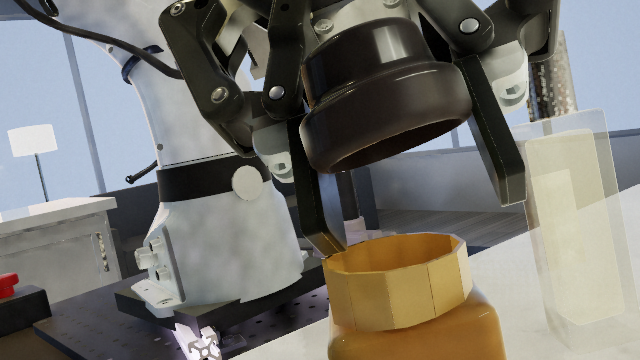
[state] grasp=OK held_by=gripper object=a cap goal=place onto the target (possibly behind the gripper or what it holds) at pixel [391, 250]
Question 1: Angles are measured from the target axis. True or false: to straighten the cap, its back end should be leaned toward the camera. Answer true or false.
true

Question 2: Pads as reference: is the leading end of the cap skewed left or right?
Right

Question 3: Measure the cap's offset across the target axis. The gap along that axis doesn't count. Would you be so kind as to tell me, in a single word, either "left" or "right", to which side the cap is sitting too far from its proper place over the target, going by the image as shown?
right

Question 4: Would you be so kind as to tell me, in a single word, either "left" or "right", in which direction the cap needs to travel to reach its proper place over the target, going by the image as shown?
left

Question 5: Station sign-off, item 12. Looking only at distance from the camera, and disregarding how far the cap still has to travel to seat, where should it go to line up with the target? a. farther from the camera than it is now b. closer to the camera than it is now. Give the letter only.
b

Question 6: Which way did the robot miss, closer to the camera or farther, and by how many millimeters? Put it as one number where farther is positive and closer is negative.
+4.7 mm

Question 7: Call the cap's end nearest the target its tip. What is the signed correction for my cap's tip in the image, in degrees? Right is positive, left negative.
-10°

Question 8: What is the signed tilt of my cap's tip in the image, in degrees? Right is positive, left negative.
10°
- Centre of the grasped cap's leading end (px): (394, 147)
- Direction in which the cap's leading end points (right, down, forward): [0.33, 0.93, -0.12]
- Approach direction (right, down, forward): [0.19, 0.98, 0.09]
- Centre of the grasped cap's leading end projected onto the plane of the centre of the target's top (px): (411, 243)
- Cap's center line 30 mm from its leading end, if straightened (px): (374, 37)
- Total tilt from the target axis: 15°
